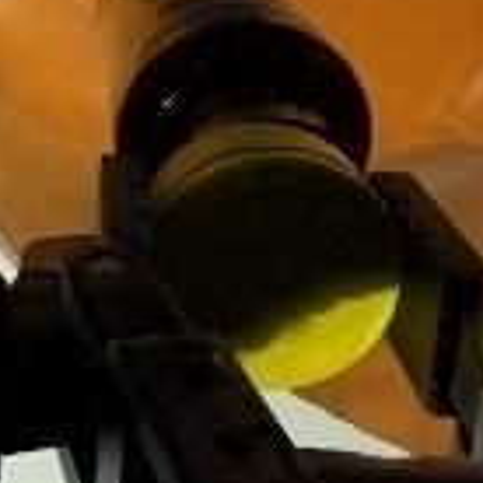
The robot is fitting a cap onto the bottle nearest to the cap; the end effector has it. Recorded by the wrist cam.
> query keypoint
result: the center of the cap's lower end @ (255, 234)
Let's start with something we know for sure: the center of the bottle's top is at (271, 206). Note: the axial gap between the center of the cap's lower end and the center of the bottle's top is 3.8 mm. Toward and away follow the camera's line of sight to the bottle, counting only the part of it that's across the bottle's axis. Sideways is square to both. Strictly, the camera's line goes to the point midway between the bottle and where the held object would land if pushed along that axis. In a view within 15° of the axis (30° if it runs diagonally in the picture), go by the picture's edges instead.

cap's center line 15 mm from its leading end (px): (273, 283)
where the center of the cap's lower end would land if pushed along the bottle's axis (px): (250, 222)

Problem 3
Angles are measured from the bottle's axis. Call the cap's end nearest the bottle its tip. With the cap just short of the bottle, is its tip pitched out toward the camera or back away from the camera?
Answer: Back away from the camera

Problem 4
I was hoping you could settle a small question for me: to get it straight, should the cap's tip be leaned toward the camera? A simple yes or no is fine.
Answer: Yes

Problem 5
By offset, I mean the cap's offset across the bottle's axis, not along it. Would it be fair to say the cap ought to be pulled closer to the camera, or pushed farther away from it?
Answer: pulled

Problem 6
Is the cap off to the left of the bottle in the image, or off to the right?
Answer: It's off to the left.

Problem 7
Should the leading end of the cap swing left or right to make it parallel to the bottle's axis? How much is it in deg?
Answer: 0°

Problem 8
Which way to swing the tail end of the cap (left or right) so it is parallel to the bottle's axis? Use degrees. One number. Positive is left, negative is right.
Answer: 0
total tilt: 3°
